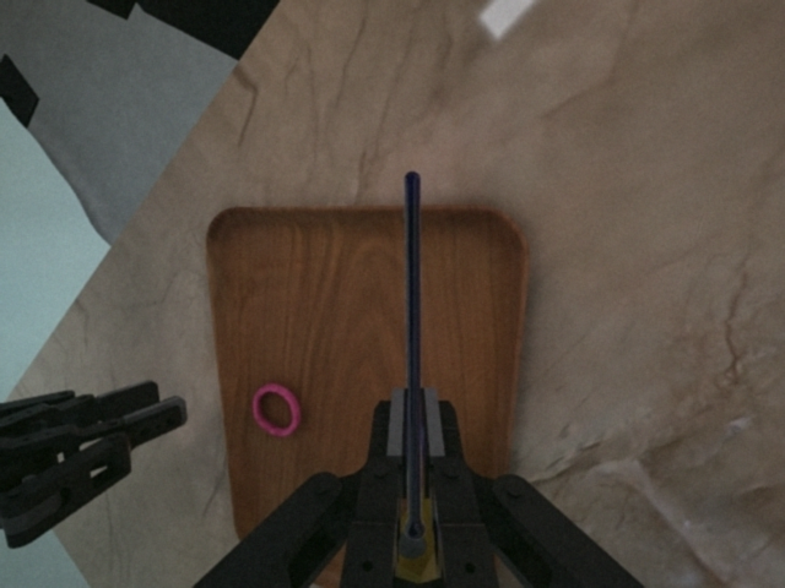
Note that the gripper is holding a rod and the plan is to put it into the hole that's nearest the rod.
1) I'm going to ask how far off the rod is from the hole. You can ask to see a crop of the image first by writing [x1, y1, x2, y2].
[330, 408, 510, 588]
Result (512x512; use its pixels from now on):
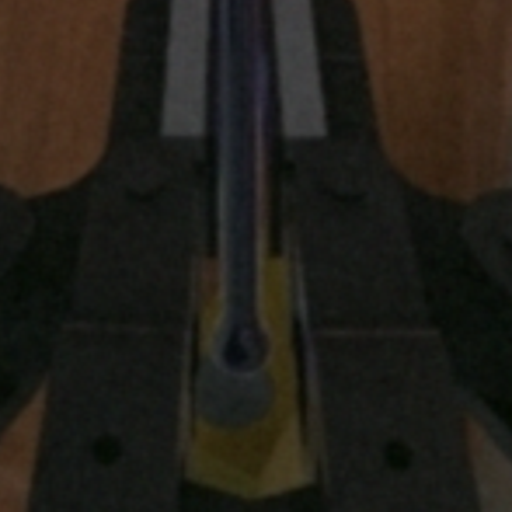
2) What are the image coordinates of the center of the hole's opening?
[228, 388]
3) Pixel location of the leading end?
[241, 362]
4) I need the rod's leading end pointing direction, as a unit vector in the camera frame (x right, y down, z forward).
[0.02, 0.98, 0.21]
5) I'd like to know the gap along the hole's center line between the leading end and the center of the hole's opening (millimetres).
14.8
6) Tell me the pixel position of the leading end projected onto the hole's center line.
[231, 317]
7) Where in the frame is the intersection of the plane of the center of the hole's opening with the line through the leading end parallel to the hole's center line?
[238, 436]
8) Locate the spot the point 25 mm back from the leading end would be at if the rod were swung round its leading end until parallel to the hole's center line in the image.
[246, 231]
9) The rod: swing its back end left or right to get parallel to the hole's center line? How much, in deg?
2° right
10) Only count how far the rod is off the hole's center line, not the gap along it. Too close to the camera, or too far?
Too close.
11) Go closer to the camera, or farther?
Farther.
